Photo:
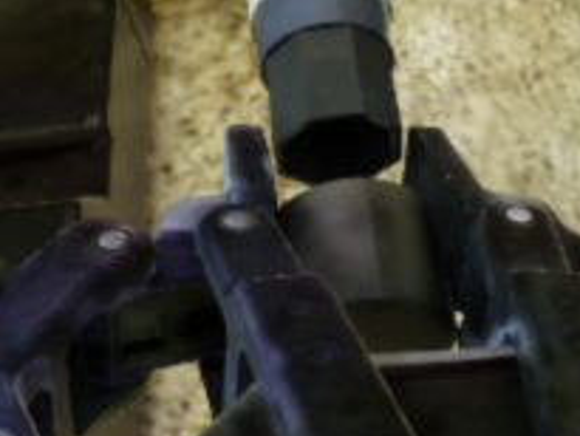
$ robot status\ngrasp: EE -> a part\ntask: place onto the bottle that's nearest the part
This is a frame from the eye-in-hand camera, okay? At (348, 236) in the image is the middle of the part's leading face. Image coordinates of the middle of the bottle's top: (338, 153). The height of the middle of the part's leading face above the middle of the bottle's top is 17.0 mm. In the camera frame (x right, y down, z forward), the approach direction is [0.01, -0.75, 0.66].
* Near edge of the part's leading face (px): (341, 178)
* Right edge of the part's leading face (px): (434, 222)
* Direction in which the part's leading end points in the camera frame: [0.03, -0.61, 0.79]
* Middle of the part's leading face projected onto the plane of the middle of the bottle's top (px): (339, 160)
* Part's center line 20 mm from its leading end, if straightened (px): (359, 336)

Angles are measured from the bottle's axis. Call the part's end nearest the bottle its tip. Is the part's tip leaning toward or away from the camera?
It's leaning away from the camera.

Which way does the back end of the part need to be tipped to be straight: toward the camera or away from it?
The back end needs to be tipped away from the camera.

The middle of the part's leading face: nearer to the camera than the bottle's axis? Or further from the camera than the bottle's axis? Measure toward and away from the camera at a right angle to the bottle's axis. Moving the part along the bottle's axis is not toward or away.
Further

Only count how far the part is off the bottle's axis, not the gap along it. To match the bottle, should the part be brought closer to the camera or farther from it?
Closer
